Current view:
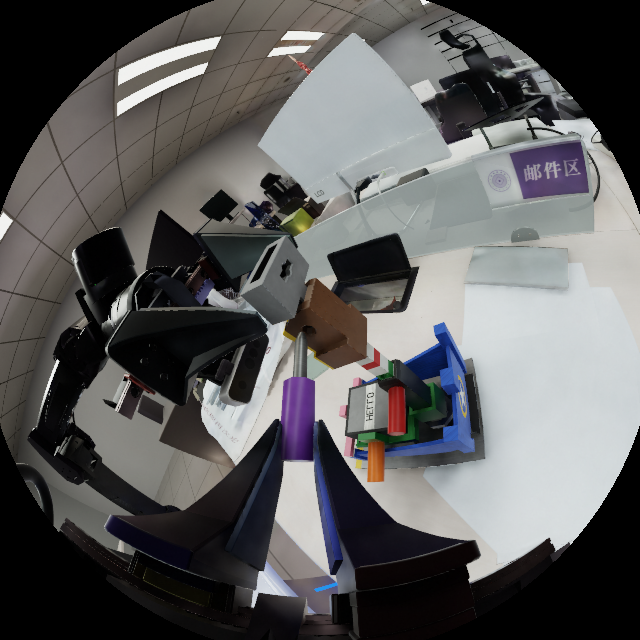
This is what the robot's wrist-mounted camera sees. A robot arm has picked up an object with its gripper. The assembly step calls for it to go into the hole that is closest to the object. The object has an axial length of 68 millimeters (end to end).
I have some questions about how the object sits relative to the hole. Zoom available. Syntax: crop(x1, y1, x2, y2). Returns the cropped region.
crop(250, 300, 350, 400)
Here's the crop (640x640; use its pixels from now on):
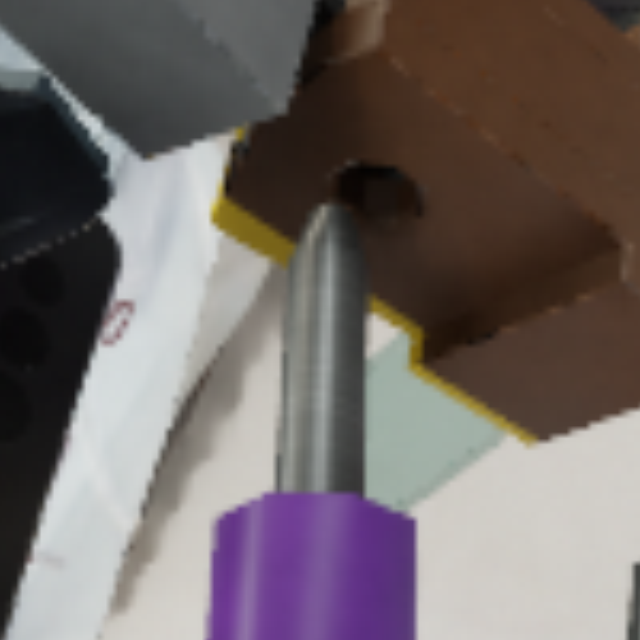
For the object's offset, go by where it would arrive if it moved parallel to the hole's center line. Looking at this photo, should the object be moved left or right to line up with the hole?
It should be moved right.
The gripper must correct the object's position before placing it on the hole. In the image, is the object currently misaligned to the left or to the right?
To the left
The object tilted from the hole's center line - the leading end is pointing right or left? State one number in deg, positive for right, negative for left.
-8
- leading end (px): (331, 213)
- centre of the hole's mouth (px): (374, 195)
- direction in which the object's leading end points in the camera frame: [-0.01, -0.78, 0.63]
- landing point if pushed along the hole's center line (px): (337, 189)
